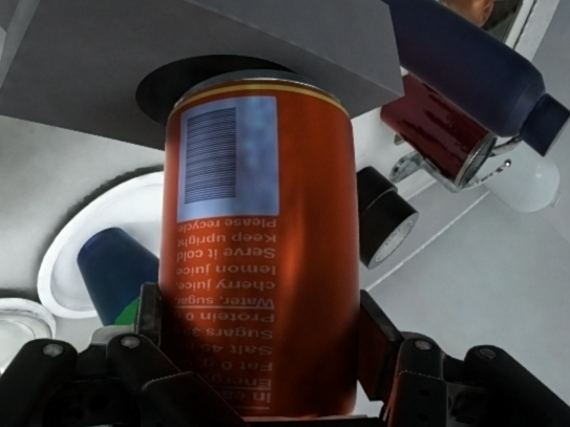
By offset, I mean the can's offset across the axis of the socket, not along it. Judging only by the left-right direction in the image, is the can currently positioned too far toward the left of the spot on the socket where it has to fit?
No

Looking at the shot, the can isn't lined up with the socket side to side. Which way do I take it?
Left

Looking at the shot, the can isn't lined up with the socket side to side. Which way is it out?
Right

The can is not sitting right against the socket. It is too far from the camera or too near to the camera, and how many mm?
Too near to the camera, by 7.8 mm.

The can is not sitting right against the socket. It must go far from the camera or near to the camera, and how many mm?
Far from the camera, by 7.8 mm.
